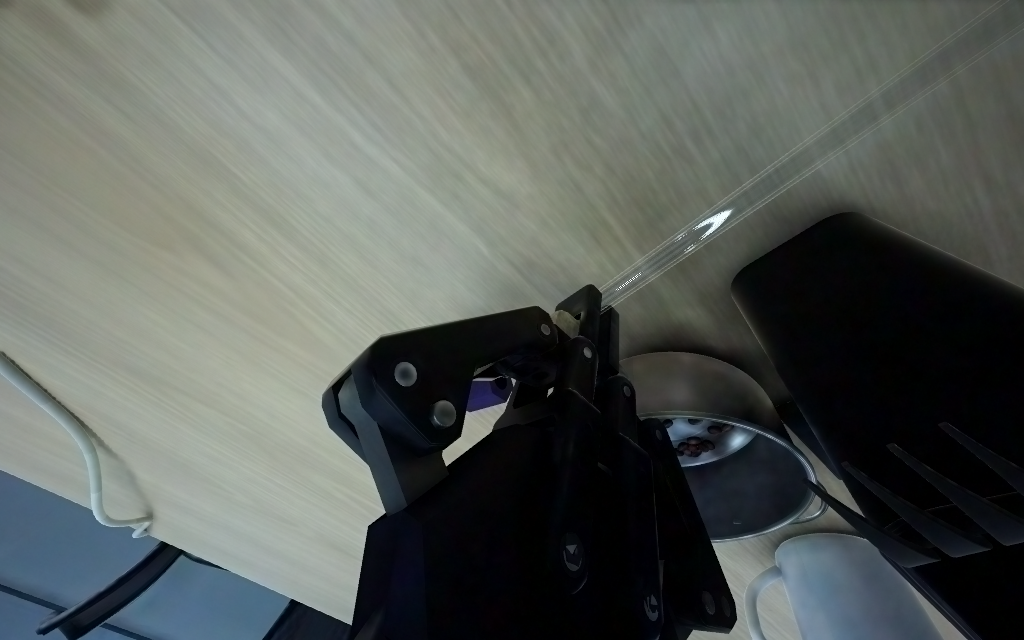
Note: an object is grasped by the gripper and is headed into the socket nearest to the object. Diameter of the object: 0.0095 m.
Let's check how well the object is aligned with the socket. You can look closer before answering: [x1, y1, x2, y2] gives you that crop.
[440, 320, 540, 420]
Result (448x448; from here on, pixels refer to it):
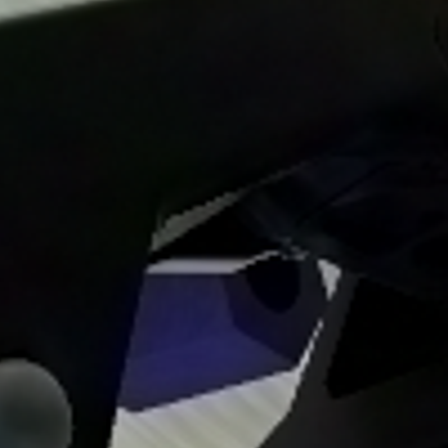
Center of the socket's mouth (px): (270, 262)
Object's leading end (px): (279, 224)
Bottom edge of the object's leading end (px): (298, 260)
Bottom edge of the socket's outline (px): (285, 311)
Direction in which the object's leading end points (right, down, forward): [-0.69, 0.54, 0.47]

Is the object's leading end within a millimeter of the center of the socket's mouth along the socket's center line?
No
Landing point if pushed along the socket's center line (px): (249, 233)

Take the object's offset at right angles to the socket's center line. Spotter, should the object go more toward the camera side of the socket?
No

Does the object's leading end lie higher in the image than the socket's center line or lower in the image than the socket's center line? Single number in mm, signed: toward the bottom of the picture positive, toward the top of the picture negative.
-4

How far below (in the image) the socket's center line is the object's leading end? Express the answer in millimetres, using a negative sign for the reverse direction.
-4

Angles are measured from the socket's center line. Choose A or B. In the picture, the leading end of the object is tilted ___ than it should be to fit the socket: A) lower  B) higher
A

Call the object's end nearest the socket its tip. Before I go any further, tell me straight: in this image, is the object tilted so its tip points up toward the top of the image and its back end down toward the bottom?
No
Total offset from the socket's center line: 5 mm
